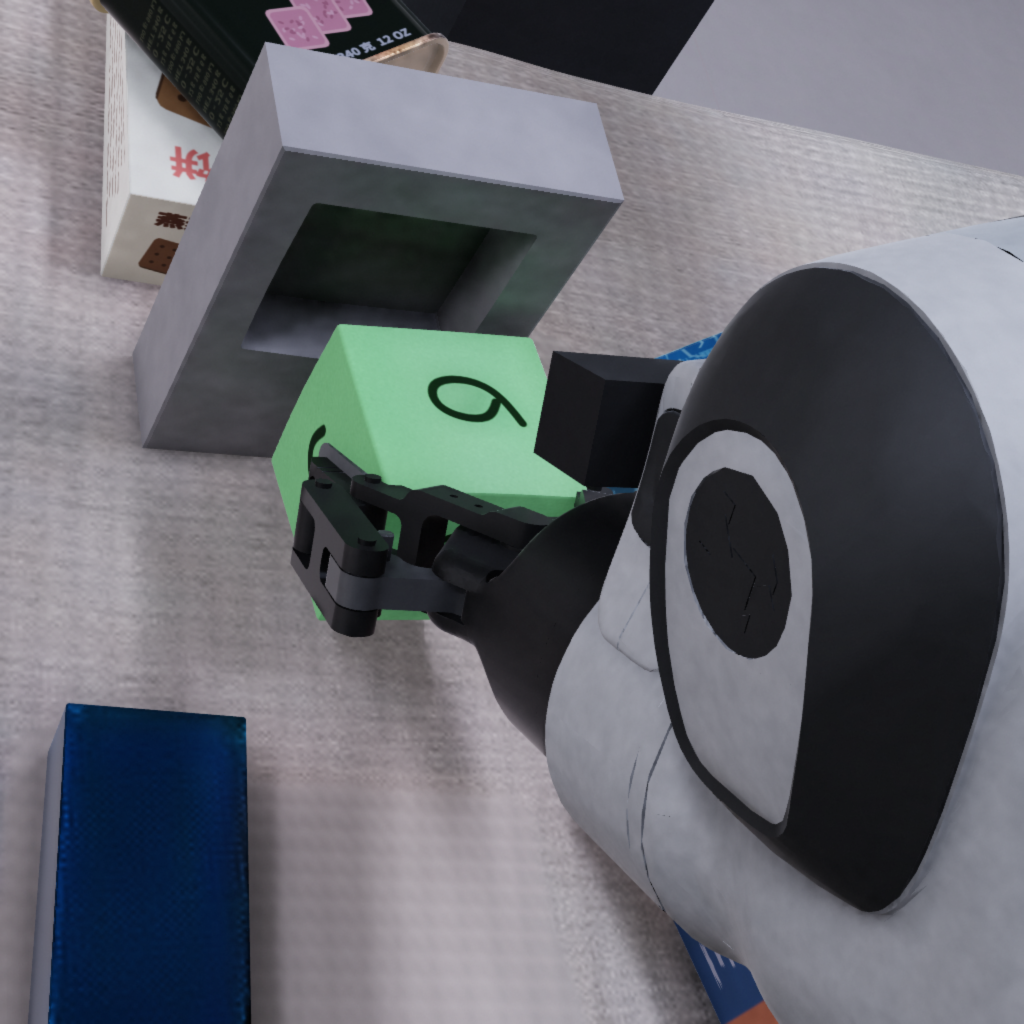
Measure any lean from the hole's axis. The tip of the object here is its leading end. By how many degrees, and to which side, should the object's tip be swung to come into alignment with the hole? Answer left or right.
5 degrees, right
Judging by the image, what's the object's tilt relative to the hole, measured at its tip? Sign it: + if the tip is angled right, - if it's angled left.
-5°
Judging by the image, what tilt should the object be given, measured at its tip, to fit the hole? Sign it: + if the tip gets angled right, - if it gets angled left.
5°
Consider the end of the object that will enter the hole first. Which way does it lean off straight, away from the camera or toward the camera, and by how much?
Away from the camera, 4°
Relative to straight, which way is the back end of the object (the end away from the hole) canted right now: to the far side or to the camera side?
Camera side
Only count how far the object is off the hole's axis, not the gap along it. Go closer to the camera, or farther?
Closer.
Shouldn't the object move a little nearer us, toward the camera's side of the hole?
Yes
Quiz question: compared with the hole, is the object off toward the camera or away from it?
Away from it
